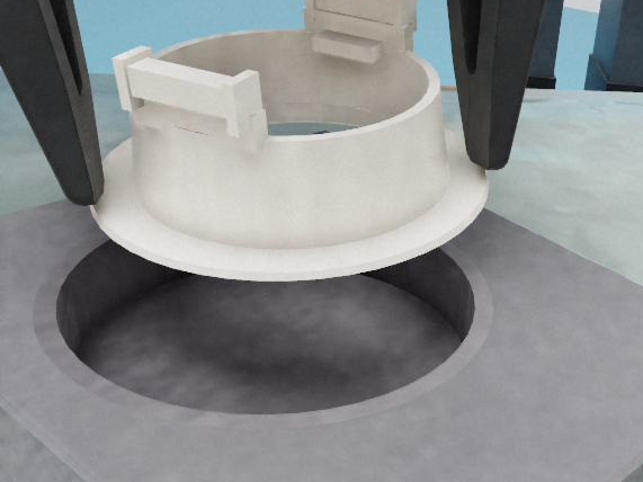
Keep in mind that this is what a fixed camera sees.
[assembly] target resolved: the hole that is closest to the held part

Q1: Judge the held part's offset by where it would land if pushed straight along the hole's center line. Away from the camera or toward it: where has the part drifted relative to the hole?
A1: Away from it

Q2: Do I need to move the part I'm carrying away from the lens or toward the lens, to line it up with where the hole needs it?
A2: I need to move it toward the lens.

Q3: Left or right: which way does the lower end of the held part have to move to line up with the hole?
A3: left

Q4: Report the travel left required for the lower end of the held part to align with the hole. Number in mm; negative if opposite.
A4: 3.5

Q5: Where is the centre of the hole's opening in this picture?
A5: (278, 291)

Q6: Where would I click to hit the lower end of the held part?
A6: (298, 183)

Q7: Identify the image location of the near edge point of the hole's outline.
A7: (278, 414)

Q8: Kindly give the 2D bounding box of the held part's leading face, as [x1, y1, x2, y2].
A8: [90, 109, 488, 287]

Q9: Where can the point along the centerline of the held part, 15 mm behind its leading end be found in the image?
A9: (290, 96)

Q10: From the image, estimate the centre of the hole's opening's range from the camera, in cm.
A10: 16.1 cm

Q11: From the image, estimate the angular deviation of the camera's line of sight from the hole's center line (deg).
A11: 58

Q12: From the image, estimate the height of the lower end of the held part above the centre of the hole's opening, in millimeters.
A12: 14.6

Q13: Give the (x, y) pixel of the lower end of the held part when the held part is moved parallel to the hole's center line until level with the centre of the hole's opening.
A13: (299, 261)

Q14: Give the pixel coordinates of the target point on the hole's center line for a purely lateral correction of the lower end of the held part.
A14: (276, 210)
